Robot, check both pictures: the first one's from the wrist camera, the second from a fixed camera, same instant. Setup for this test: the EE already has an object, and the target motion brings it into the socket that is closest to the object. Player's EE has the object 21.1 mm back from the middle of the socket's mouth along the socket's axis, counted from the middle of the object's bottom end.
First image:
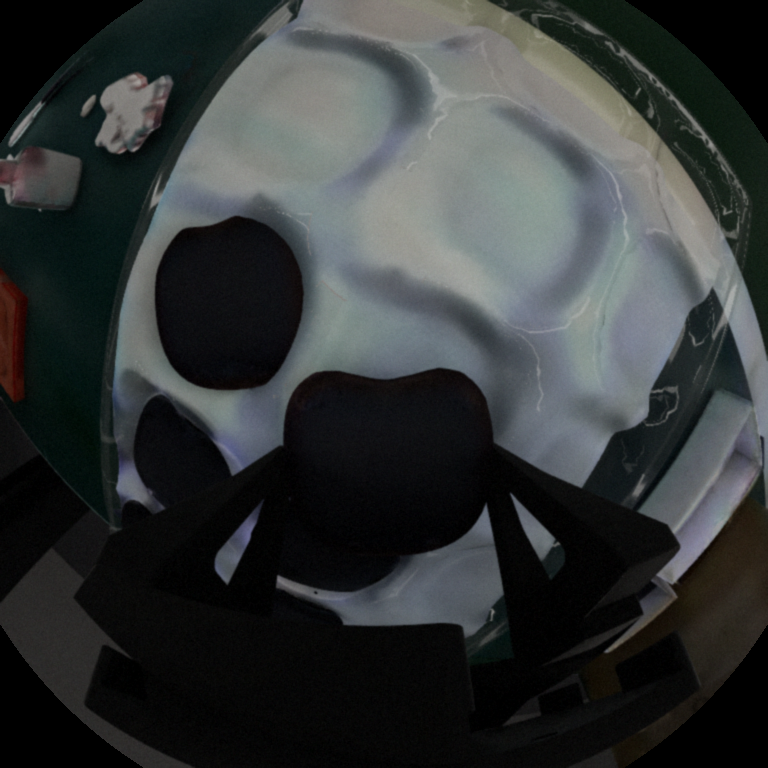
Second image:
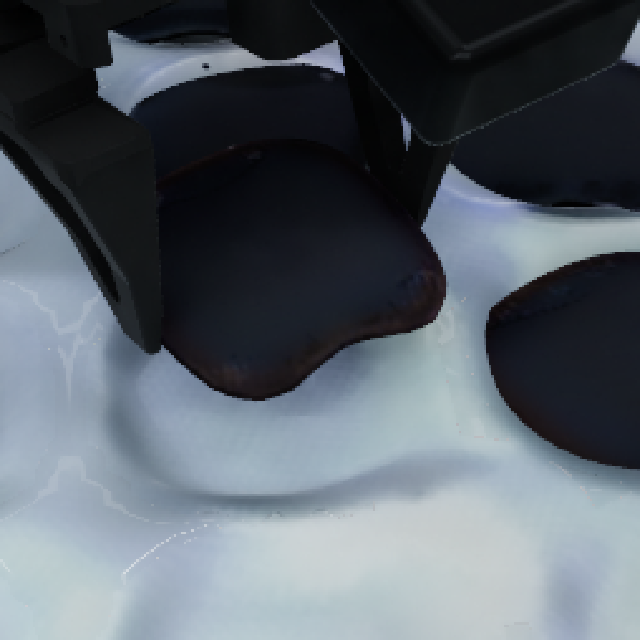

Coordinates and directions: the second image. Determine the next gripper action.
Swing the object's rear end 5° left and 7° away from the camera, pivoting on its leading end. Shift the object 7 mm left and 18 mm toward the camera. Then push it straight in.
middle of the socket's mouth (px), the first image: (424,415)
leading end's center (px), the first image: (386,466)
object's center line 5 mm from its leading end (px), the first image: (386,472)
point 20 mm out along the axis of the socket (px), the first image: (431,437)
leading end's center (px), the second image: (275,265)
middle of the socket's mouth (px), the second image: (247,375)
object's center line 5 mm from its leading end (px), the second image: (277,252)
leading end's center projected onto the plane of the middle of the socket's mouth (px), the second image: (275,325)
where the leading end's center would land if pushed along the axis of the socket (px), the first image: (386,440)
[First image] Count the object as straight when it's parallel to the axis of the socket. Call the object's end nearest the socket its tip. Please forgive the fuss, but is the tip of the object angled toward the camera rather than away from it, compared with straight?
No
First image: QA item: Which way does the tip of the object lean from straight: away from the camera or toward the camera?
The tip leans 9° away from the camera.
